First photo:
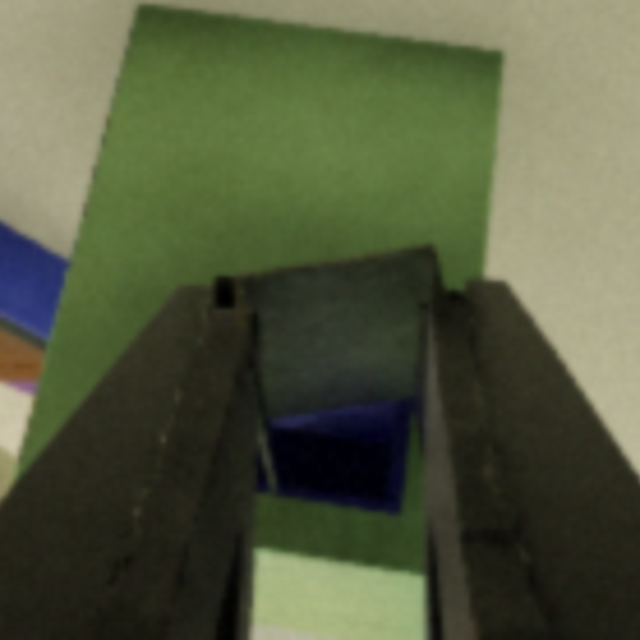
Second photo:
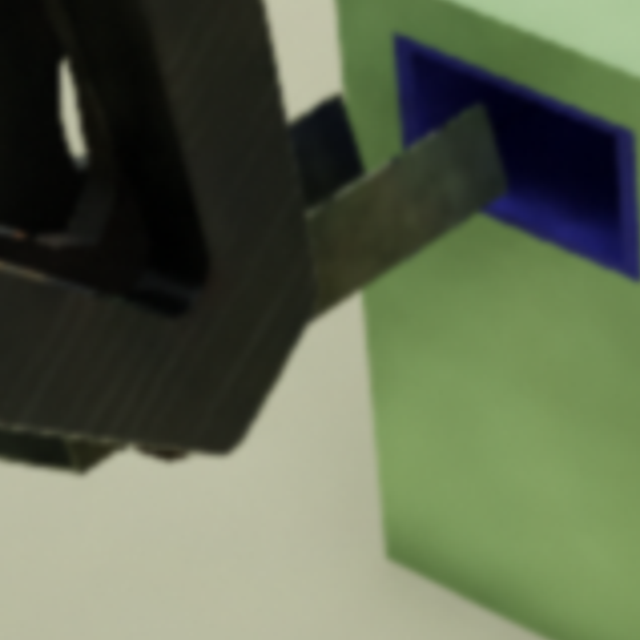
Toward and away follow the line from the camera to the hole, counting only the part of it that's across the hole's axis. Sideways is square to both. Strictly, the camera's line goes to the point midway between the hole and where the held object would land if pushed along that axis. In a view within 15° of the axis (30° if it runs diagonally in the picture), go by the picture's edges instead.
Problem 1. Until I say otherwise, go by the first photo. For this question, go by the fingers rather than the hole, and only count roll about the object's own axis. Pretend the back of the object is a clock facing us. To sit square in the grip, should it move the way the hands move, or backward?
It should move the way the hands move, 10°.

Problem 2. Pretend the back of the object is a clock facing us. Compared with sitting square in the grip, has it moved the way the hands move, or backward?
It has moved backward, 10°.

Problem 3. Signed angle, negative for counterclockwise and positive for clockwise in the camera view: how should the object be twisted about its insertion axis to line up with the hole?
17°

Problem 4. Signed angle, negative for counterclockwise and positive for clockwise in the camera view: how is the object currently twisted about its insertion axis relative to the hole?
-17°

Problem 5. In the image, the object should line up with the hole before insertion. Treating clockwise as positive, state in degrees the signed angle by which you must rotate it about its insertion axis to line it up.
+17°

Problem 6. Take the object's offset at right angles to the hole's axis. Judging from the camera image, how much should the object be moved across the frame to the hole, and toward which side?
4.0 mm toward the left

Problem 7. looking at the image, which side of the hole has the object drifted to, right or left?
right

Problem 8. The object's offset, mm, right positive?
4.0 mm

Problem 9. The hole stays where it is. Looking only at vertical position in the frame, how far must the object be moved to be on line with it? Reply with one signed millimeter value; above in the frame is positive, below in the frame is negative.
+1.7 mm
